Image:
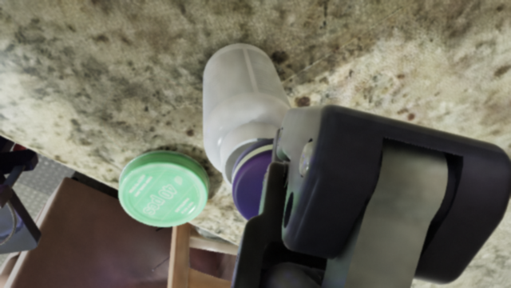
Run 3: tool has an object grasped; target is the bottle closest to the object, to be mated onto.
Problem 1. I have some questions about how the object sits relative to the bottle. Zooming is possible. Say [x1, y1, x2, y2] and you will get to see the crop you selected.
[180, 80, 380, 280]
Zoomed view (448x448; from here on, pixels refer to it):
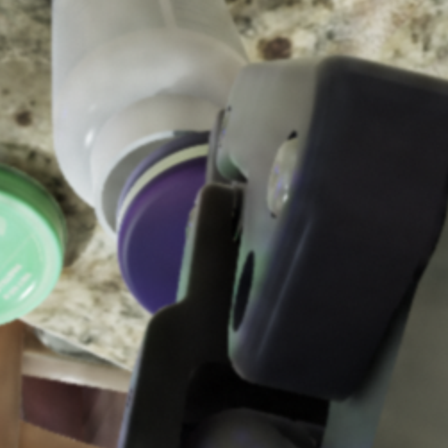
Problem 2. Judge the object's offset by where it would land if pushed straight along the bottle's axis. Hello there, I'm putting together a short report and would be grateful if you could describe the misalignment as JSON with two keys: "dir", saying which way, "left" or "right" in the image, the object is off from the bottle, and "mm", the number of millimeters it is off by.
{"dir": "right", "mm": 7.0}
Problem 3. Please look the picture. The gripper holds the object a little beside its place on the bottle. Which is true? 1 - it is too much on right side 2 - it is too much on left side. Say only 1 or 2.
1
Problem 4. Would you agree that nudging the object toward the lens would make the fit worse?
No
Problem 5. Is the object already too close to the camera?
No
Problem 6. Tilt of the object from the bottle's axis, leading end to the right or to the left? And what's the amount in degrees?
1.9° right
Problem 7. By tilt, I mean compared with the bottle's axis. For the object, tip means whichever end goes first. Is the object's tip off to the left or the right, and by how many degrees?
The right, 1.9°
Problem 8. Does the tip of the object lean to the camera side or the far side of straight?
It leans to the far side, by 8.3°.
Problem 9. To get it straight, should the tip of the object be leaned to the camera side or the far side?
Lean it 8.3° to the camera side.
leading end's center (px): [213, 215]
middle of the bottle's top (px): [174, 197]
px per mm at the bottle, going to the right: 4.7
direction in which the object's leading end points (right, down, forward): [-0.06, -0.45, 0.89]
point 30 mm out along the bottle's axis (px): [195, 301]
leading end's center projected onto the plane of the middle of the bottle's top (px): [209, 200]
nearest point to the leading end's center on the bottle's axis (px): [178, 213]
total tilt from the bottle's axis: 8.5°
